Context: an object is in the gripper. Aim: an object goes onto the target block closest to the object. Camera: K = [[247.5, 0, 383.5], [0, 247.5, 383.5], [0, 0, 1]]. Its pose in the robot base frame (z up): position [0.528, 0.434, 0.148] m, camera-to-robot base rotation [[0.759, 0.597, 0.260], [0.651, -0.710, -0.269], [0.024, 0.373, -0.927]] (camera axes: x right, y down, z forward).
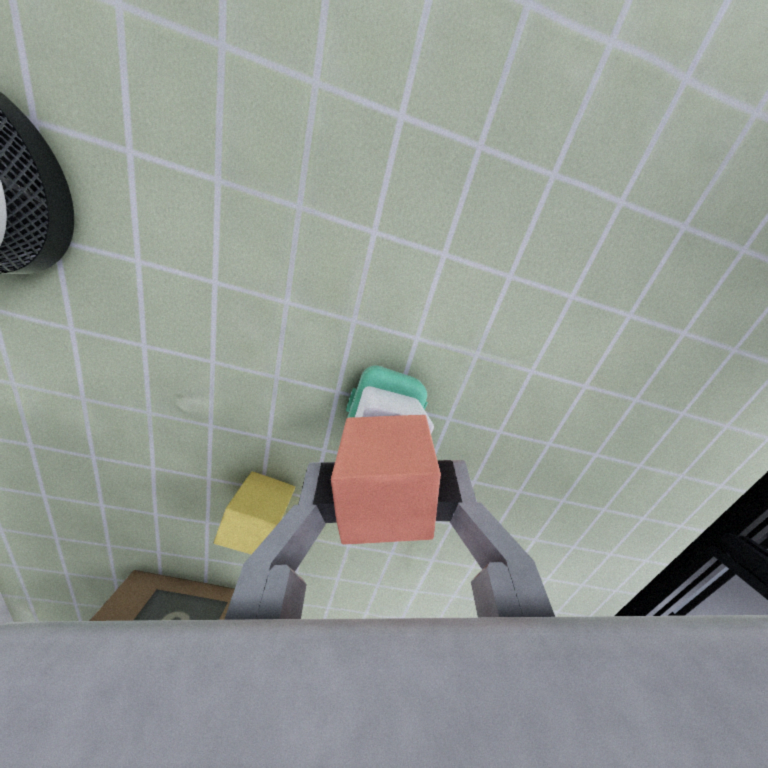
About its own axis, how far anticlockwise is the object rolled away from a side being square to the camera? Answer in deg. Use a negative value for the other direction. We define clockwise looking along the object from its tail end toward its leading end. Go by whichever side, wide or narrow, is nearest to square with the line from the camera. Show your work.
Across its leading end, its midline runs from [349, 447] to [424, 445]
Square to the camera, that would run from [350, 448] to [424, 445]
So it's rolled about 1° clockwise
Final answer: -1
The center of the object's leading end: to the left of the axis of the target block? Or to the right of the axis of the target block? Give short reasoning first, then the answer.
Leading end at [387, 446], target block at [391, 444]
Gap along the axis ≈ 1.9 mm
Pushed straight on, it lands at [387, 444]
Its miss has a component of 4.1 px to the left
Scale that way ≈ 2.13 px/mm
Offset = 4.1 / 2.13 = 1.9 mm
Final answer: Left
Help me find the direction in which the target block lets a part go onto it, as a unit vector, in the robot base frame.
[0.00, 0.00, -1.00]
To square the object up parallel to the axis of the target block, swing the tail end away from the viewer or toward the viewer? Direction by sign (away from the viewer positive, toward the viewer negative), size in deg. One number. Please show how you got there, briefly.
If it were straight, the object would be seen about 36° from end-on
It's seen about 42° from end-on
Its tail end leans 42 - 36 = 6° away from the viewer, so its leading end points toward the viewer
Final answer: -6
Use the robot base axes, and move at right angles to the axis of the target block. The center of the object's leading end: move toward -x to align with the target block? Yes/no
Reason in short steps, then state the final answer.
Move to the right ≈ 1.9 mm, along [0.71, 0.70, 0.00]
Move away from the viewer ≈ 0.1 mm, along [0.70, -0.71, 0.00]
x: 1.9 × 0.71 + 0.1 × 0.7 = 1.4 mm
Final answer: No
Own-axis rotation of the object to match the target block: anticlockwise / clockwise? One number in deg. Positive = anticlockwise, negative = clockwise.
-18
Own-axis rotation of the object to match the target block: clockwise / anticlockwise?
Clockwise
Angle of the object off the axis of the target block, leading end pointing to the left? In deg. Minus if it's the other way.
-1
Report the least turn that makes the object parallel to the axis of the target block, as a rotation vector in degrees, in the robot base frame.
[-5, -3, 0]
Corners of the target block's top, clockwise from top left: [365, 405], [436, 424], [412, 477], [347, 463]
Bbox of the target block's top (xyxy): [347, 405, 436, 477]
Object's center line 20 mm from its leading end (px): [388, 481]
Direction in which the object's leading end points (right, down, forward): [-0.01, -0.46, 0.89]
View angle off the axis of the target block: 36°
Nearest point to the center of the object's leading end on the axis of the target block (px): [391, 446]
